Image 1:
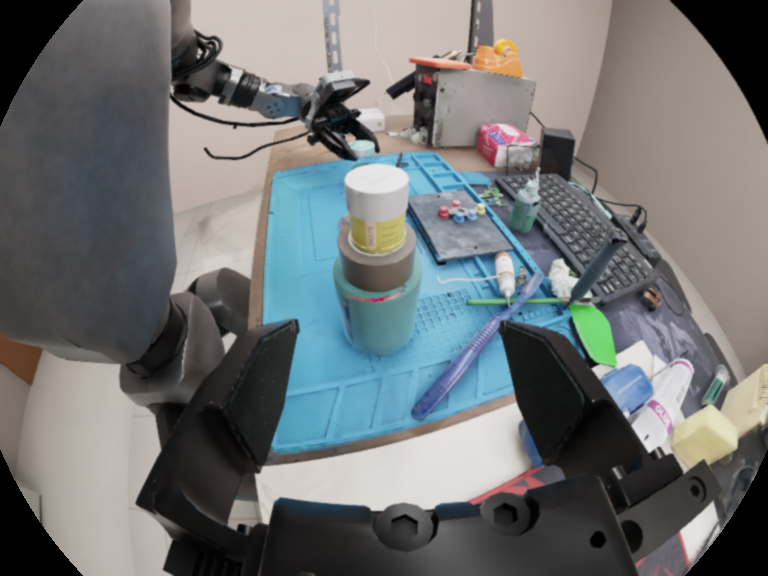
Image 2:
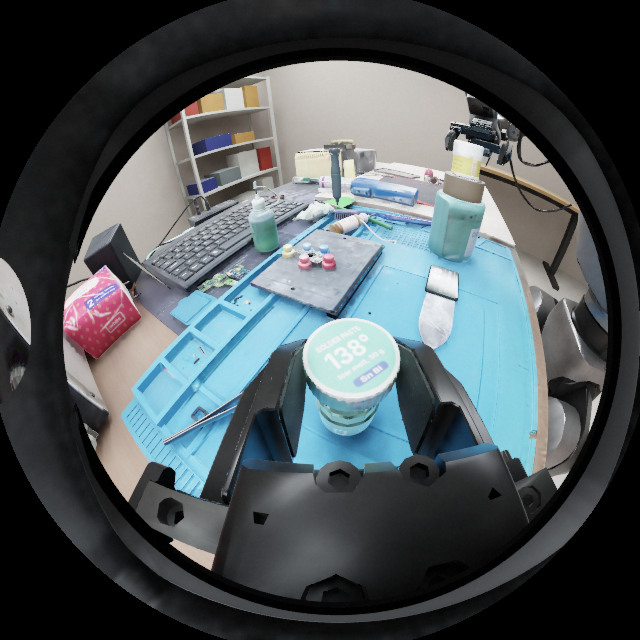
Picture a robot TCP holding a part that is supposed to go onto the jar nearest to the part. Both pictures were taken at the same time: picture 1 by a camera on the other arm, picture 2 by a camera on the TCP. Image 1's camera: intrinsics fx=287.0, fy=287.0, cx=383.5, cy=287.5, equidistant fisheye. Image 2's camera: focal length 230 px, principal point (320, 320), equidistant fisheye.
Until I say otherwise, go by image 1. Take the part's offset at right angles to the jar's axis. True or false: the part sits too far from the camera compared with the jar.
True

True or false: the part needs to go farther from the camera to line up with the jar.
False

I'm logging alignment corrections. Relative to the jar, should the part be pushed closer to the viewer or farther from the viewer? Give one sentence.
It should be pushed closer to the viewer.

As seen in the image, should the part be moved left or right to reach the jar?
Right
